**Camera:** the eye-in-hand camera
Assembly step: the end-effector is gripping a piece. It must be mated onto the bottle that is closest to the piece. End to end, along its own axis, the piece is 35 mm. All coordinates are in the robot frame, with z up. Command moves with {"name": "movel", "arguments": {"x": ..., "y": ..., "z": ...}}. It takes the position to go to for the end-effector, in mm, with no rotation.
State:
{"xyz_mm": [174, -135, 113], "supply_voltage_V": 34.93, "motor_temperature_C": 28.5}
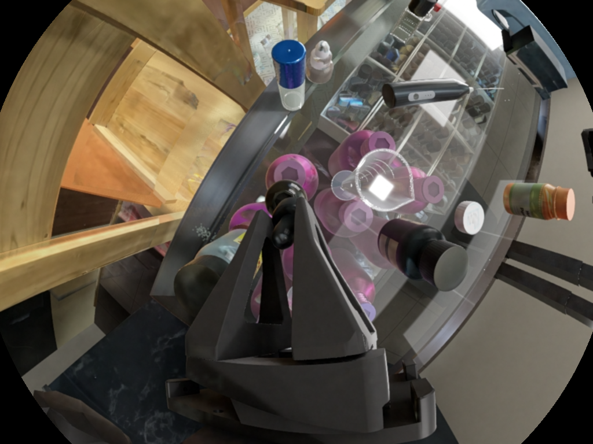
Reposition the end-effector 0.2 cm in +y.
{"name": "movel", "arguments": {"x": 174, "y": -133, "z": 113}}
